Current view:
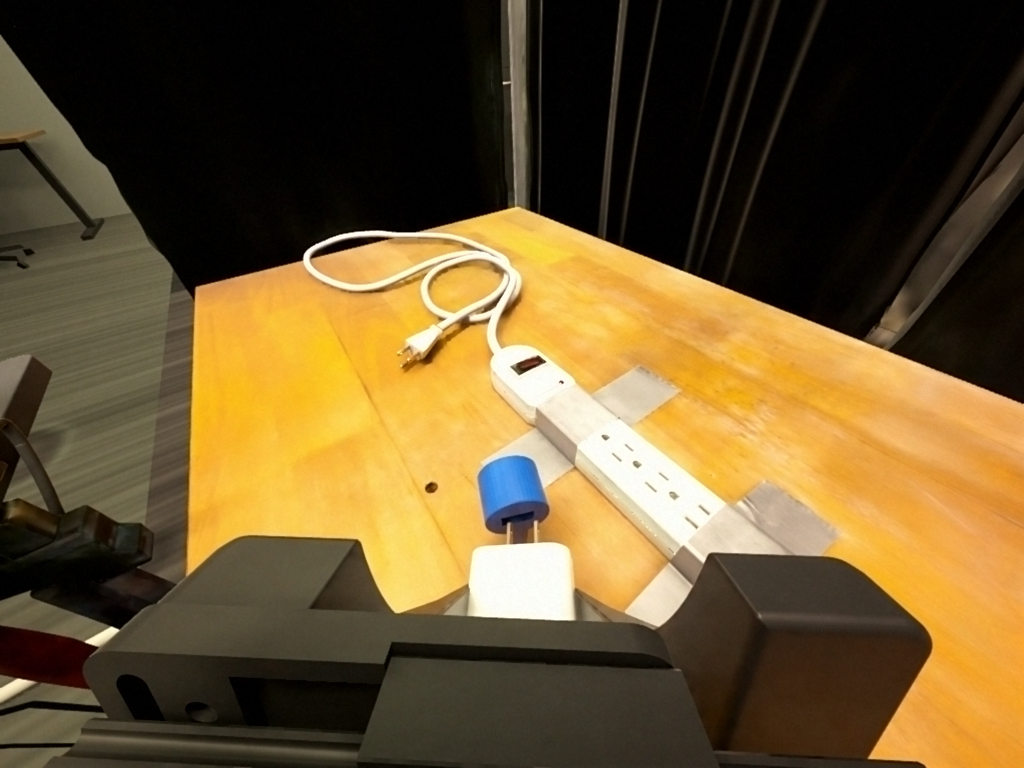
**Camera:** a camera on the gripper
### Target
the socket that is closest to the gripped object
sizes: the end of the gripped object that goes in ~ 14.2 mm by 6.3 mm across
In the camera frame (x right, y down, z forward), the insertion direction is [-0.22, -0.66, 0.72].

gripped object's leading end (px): (523, 522)
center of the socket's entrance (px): (518, 518)
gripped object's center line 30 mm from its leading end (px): (522, 593)
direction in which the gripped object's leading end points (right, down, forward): [0.04, -0.66, 0.75]
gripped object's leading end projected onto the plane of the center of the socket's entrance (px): (522, 517)
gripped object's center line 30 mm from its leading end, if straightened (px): (541, 592)
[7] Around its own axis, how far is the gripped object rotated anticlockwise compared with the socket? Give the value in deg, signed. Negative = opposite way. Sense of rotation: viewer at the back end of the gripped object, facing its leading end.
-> 11
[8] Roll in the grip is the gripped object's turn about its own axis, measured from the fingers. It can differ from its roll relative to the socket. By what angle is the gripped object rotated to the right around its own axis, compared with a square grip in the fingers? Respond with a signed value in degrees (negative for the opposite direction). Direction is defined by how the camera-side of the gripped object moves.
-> -13
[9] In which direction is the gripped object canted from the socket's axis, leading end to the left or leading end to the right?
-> right
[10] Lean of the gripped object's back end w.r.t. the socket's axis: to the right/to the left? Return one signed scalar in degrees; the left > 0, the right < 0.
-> 15
